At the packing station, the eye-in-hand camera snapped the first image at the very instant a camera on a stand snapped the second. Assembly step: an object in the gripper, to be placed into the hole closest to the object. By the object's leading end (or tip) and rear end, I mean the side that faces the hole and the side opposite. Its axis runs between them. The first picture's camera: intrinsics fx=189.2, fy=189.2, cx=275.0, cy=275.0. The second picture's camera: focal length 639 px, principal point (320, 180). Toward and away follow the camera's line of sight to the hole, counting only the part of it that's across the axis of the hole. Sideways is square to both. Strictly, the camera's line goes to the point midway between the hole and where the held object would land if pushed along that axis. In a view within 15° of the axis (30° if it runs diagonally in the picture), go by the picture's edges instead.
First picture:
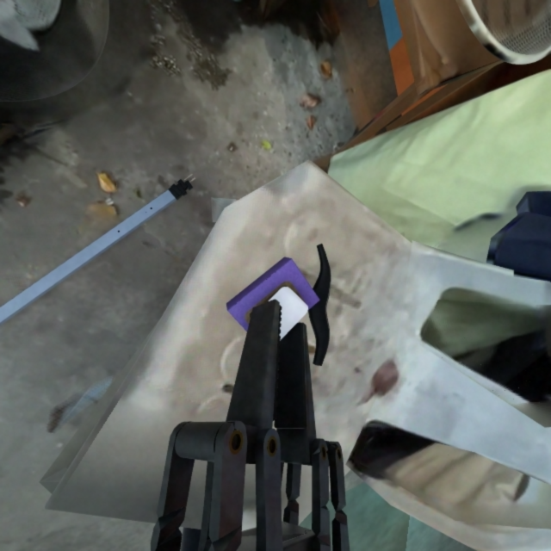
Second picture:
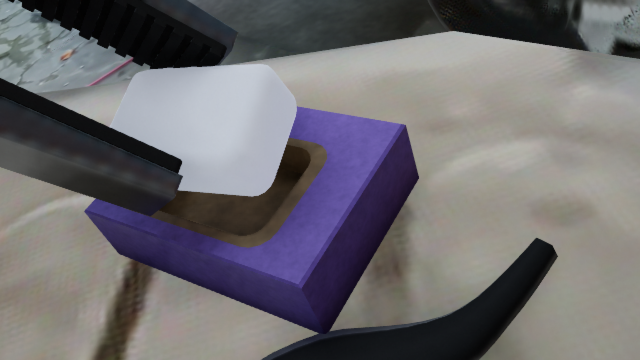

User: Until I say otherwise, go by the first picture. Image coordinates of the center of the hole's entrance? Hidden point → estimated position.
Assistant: (276, 310)

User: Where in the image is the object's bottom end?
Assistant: (275, 310)

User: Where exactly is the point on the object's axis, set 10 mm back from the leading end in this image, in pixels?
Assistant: (281, 317)

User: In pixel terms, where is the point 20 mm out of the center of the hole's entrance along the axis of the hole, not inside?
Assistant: (284, 320)

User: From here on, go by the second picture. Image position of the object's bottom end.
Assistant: (217, 146)

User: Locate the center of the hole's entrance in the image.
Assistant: (218, 175)

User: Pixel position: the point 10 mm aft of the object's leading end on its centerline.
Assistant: (192, 123)

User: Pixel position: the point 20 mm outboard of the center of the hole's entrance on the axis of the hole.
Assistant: (182, 111)

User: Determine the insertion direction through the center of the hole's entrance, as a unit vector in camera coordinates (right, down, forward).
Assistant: [0.28, 0.68, 0.68]

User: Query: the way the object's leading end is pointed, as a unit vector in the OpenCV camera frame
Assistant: [0.42, 0.46, 0.78]

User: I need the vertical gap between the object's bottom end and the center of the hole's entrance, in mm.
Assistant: 6

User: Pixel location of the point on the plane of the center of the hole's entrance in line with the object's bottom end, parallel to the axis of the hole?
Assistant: (226, 164)

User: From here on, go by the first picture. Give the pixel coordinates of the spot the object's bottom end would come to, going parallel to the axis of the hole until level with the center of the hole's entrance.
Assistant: (273, 307)

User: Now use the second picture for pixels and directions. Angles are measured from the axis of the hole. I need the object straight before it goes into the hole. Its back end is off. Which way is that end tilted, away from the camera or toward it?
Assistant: Toward the camera.

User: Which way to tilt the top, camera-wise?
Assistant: Away from the camera.

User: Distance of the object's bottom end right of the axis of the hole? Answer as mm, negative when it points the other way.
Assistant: 3

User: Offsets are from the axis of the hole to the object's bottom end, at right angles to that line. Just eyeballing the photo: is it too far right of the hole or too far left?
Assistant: It's too far right.

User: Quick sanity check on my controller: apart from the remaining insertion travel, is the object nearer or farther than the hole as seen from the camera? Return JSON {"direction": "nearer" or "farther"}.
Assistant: {"direction": "farther"}

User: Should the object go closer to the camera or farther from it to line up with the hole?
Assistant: Closer

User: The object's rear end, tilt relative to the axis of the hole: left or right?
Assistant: Left

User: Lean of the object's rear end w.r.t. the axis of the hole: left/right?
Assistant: Left

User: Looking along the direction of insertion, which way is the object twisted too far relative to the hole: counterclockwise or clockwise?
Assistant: counterclockwise

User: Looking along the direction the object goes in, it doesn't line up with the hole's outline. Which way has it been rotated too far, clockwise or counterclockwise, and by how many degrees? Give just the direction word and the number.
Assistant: counterclockwise 9

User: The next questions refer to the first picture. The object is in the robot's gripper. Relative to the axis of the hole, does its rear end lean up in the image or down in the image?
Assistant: Down
